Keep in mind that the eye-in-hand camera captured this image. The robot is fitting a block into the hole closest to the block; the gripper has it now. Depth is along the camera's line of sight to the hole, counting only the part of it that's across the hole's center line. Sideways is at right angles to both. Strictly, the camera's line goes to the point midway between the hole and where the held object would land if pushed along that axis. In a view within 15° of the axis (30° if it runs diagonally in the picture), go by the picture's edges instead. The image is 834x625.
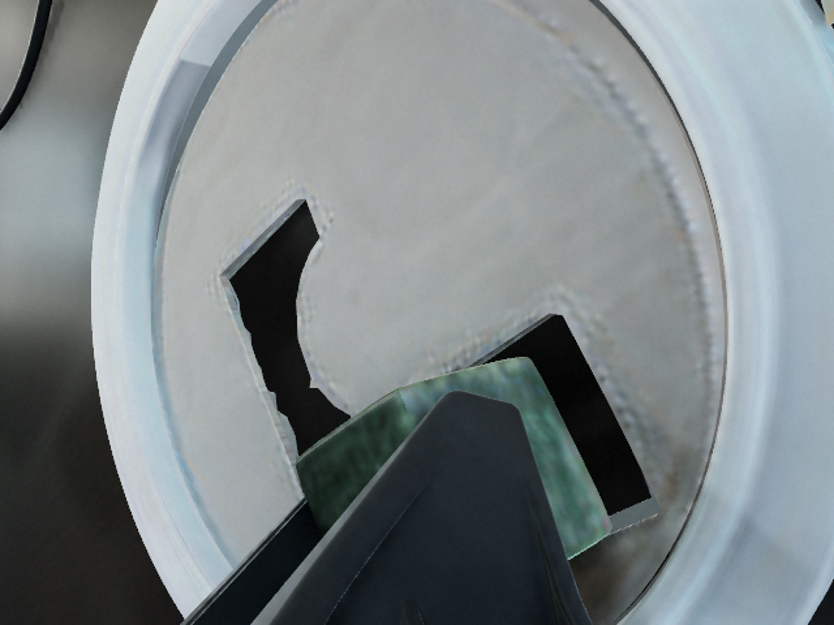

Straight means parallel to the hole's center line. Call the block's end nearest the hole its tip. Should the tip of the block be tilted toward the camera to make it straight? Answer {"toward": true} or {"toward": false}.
{"toward": false}
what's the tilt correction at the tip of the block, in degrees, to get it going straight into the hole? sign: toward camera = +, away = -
-7°
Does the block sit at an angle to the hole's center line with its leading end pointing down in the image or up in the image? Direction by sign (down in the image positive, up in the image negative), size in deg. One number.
-1
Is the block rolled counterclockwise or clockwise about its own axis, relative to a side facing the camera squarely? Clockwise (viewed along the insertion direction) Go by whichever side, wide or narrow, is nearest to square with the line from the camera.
Counterclockwise
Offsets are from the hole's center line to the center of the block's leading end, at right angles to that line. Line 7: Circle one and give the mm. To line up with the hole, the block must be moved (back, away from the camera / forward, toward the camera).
Forward, toward the camera, 2.0 mm
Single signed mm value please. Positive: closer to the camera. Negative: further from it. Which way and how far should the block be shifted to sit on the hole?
2.0
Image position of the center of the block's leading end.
(509,469)
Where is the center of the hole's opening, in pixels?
(521,452)
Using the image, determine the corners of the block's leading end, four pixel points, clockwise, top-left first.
(421,420), (532,350), (621,530), (488,577)
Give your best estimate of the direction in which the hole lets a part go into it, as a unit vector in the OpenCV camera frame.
[0.63, -0.05, 0.77]
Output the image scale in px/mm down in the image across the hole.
6.2
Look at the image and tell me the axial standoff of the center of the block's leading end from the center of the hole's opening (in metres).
0.0021 m
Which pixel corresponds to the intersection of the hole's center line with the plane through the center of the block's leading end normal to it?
(515,454)
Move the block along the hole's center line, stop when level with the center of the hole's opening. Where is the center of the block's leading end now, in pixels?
(516,466)
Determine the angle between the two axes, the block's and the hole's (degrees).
7 degrees
